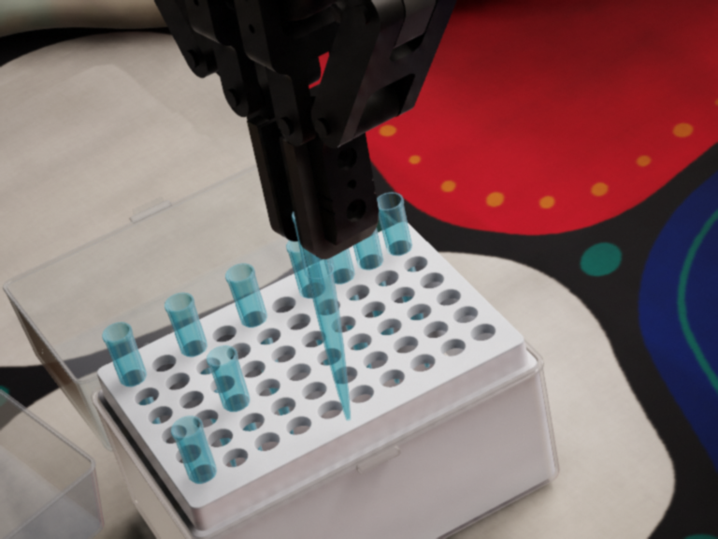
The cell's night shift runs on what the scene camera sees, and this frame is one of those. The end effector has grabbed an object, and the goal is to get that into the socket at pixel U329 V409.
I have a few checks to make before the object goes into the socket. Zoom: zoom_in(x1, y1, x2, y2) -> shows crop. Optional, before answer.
zoom_in(280, 330, 420, 470)
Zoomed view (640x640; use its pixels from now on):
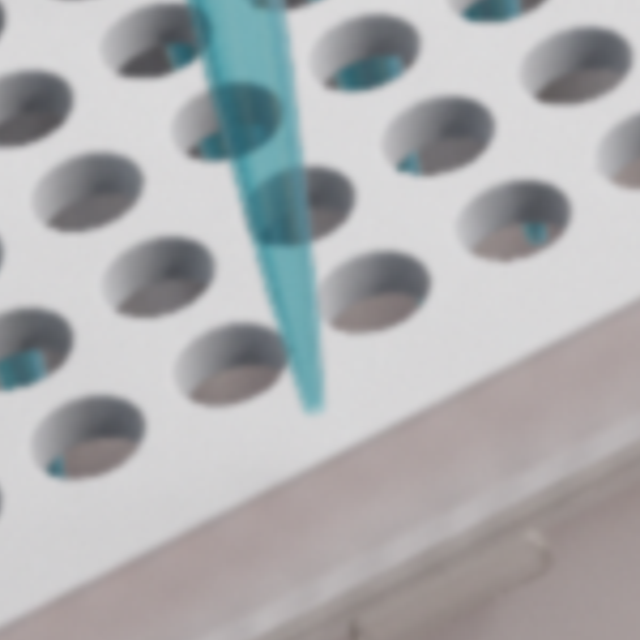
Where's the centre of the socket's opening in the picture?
[229, 363]
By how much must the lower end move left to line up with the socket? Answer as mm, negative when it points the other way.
+4.5
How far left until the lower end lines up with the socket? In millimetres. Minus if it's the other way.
+4.5
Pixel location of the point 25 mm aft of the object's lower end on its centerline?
[252, 88]
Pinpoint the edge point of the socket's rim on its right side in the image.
[286, 347]
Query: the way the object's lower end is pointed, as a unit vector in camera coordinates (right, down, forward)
[0.15, 0.83, 0.54]
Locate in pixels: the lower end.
[314, 408]
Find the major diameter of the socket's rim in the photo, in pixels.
117 px
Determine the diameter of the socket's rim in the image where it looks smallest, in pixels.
78 px
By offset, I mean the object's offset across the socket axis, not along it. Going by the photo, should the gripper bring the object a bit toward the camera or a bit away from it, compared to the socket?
A bit away from the camera, 10.3 mm.
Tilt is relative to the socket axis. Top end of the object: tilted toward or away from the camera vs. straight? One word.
away
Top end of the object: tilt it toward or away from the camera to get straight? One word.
toward
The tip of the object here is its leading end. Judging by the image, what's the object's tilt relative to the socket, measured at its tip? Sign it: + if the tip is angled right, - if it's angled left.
-3°
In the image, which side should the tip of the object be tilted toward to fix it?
Right
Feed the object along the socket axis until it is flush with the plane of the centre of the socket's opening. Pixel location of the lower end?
[325, 448]
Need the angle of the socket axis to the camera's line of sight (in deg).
49°
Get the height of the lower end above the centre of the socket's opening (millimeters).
3.5 mm
